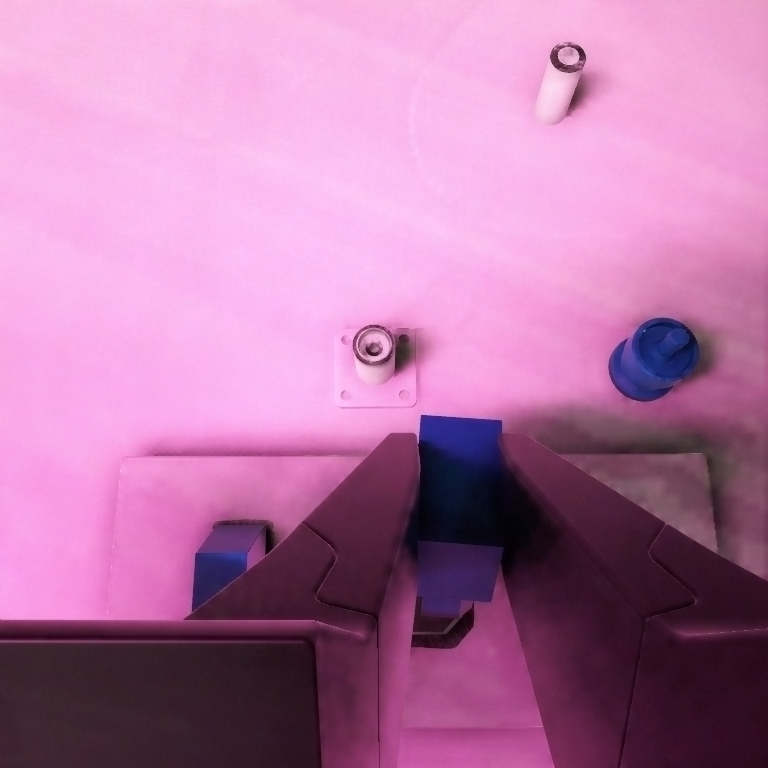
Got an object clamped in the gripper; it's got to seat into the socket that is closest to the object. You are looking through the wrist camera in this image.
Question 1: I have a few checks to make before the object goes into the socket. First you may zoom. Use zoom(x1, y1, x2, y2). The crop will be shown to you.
zoom(350, 440, 660, 750)
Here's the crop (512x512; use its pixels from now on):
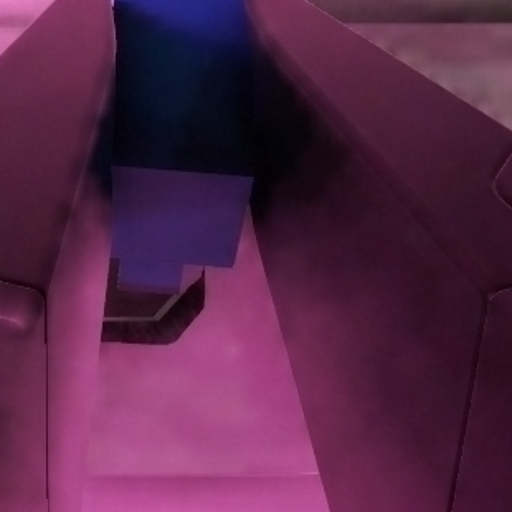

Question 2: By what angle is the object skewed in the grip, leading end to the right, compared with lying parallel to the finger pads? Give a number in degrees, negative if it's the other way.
0

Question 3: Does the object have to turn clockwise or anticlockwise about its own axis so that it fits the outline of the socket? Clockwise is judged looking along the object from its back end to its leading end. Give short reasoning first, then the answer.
Across its leading end, its midline runs from (122, 210) to (202, 217)
Matched to the socket, that would run from (122, 214) to (202, 214)
So it's rolled about 5° clockwise
=> anticlockwise

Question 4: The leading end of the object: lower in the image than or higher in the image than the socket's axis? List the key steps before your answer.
Leading end at (162, 214), socket at (142, 237)
Gap along the axis ≈ 18.7 mm
Pushed straight in, it lands at (149, 217)
Its miss has a component of 20.2 px toward the top of the picture
Scale that way ≈ 9.04 px/mm
Offset = 20.2 / 9.04 = 2.2 mm
=> higher

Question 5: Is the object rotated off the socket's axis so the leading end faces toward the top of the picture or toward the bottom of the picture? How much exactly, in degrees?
27 deg down

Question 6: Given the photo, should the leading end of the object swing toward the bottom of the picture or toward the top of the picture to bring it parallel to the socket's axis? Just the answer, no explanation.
up

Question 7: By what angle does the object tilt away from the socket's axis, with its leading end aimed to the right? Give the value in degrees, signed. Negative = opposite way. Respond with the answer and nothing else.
0

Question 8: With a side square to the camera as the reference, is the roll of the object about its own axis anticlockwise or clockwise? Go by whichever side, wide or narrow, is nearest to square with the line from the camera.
anticlockwise

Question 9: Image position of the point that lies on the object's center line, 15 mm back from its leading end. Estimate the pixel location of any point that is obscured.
(171, 133)

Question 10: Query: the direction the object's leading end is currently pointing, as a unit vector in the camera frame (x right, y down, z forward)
[0.01, 0.67, 0.74]

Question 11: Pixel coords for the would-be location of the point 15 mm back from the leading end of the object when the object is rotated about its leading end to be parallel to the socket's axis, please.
(175, 210)
